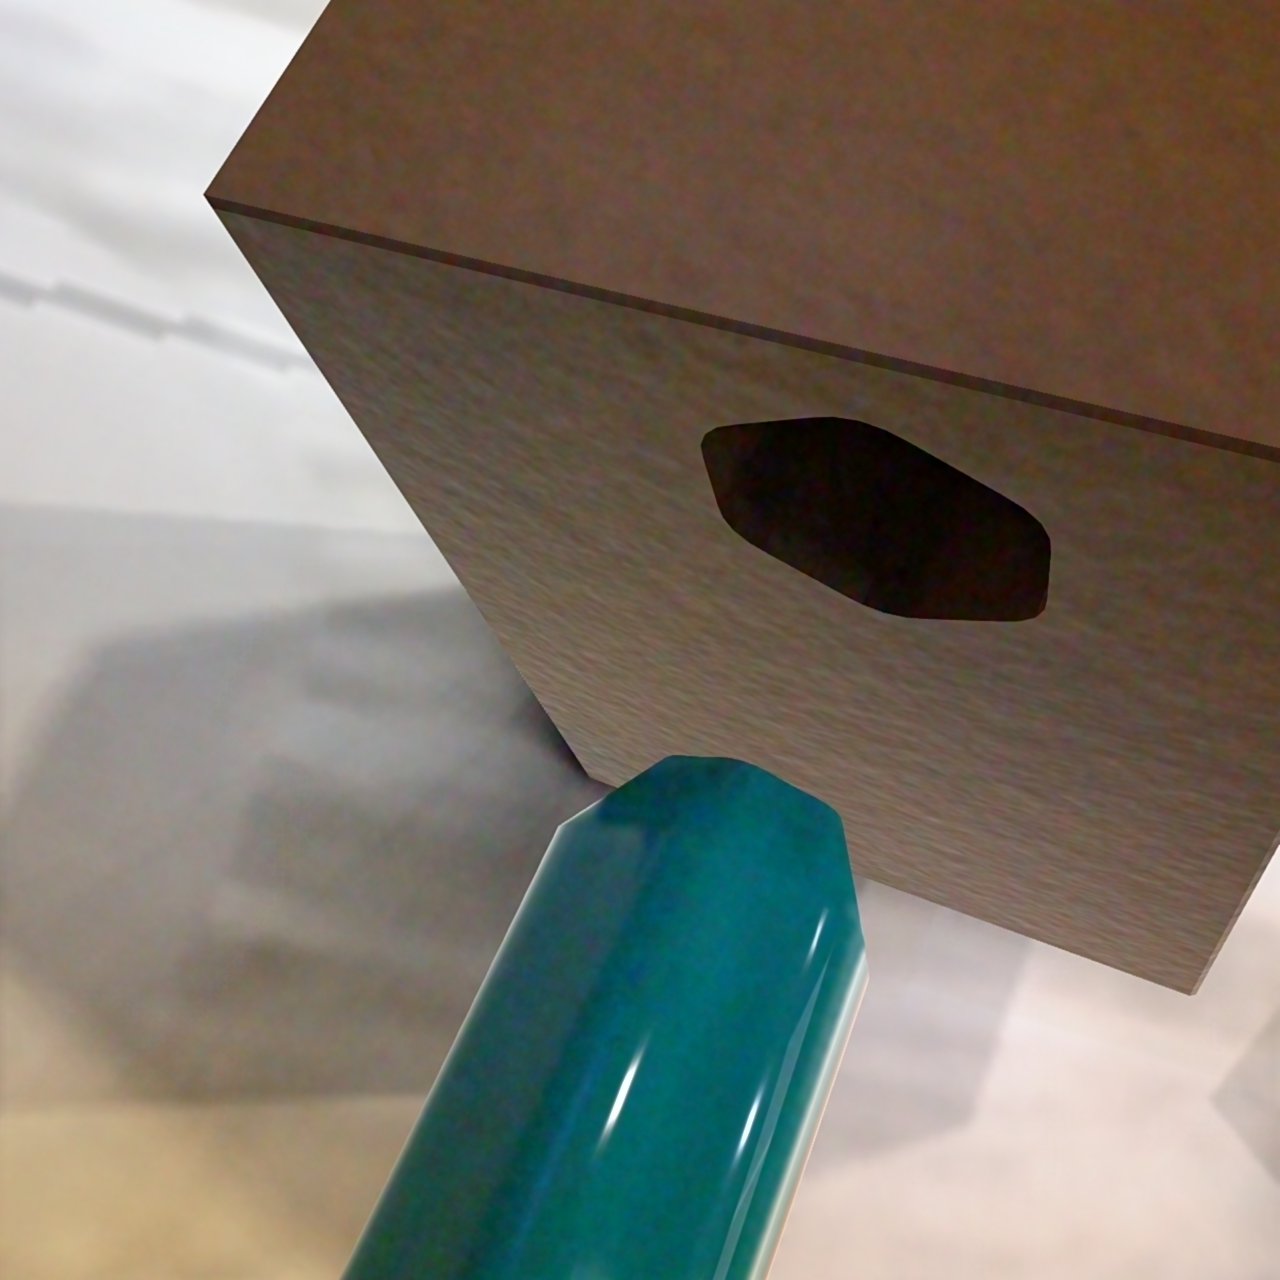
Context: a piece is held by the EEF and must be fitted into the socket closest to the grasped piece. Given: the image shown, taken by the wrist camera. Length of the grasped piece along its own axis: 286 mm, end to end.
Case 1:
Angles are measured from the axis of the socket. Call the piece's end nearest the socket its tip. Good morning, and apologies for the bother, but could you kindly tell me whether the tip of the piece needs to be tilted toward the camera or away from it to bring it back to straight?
Toward
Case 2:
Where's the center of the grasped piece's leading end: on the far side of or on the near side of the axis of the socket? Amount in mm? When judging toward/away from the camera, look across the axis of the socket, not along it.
0.0 mm
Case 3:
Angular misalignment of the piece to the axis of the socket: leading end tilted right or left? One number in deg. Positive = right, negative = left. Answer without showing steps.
-1
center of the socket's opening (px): (872, 527)
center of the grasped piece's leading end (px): (760, 790)
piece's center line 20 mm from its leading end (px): (634, 1097)
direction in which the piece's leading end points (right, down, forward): [0.39, -0.83, 0.41]
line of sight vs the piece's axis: 69 deg
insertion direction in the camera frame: [0.40, -0.86, 0.32]
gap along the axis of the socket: 19.6 mm
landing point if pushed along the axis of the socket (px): (872, 526)
